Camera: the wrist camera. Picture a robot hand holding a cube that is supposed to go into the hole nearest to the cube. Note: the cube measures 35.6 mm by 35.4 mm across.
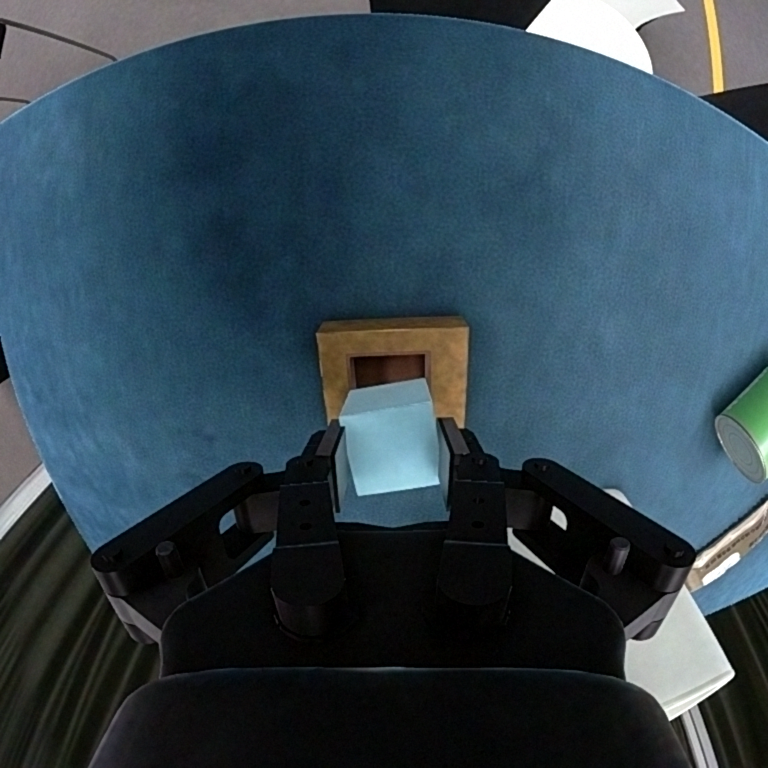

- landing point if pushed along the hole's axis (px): (393, 404)
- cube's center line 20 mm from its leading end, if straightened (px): (393, 443)
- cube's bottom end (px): (393, 419)
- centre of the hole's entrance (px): (390, 390)
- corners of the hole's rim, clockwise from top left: (349, 356), (427, 353), (427, 420), (355, 423)
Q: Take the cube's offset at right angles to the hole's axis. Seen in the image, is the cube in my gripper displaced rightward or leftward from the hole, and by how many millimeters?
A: Rightward, 1.8 mm
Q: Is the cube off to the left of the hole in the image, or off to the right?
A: It's off to the right.
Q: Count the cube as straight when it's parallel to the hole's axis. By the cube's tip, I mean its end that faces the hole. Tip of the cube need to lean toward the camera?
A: Yes
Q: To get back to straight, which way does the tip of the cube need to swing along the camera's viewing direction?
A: Toward the camera
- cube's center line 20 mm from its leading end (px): (393, 435)
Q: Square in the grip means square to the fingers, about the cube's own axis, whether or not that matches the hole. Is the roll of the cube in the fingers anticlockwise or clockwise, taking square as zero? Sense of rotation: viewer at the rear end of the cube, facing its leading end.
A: anticlockwise
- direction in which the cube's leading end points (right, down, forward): [0.03, -0.26, 0.97]
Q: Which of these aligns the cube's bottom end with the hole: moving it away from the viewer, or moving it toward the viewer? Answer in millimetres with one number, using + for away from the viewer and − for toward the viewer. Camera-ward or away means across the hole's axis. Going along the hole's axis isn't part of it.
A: -8.1
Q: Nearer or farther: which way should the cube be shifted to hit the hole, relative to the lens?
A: Nearer
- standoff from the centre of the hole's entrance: 14.6 mm
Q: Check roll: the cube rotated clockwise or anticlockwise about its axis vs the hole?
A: anticlockwise
